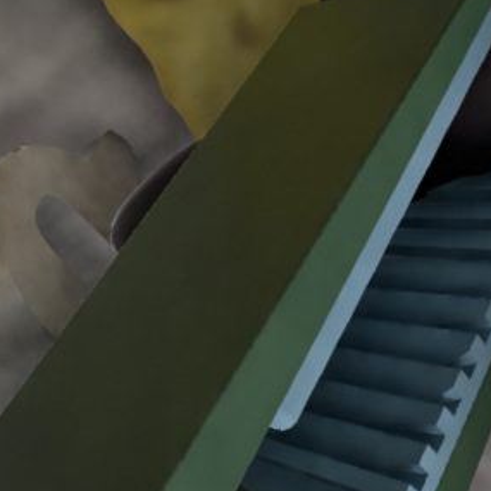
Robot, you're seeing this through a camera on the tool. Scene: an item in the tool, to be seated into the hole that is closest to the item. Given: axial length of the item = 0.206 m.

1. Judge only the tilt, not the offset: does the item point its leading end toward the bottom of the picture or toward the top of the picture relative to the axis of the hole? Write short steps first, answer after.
Leading end at x=124, y=250
50 mm back along its center line: x=458, y=99
If it were straight, that would be at x=449, y=67
The difference has a component of 31.6 px toward the bottom of the picture
At about 8.87 px/mm, that's 31.6 / 8.87 = 3.6 mm
Its rear end leans asin(3.6 / 50) = 4° that way, so its leading end points toward the top of the picture
Answer: Up
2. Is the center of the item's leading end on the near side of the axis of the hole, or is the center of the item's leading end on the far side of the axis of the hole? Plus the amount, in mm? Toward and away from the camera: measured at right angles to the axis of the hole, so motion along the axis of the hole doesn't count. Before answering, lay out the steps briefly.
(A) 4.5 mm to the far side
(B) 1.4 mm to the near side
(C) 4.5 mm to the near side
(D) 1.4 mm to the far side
Leading end at x=124, y=250, hole at x=91, y=255
Gap along the axis ≈ 2.4 mm
Pushed straight in, it lands at x=112, y=257
Its miss has a component of 17.2 px to the far side
Scale that way ≈ 3.79 px/mm
Offset = 17.2 / 3.79 = 4.5 mm
Answer: A
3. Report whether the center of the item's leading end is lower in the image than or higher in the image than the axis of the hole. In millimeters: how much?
Lower, 1.8 mm
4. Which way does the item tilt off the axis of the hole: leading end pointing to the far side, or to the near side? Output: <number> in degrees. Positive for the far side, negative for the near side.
5
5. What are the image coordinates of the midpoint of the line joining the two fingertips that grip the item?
x=438, y=95
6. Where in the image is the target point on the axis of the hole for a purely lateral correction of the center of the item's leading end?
x=103, y=248
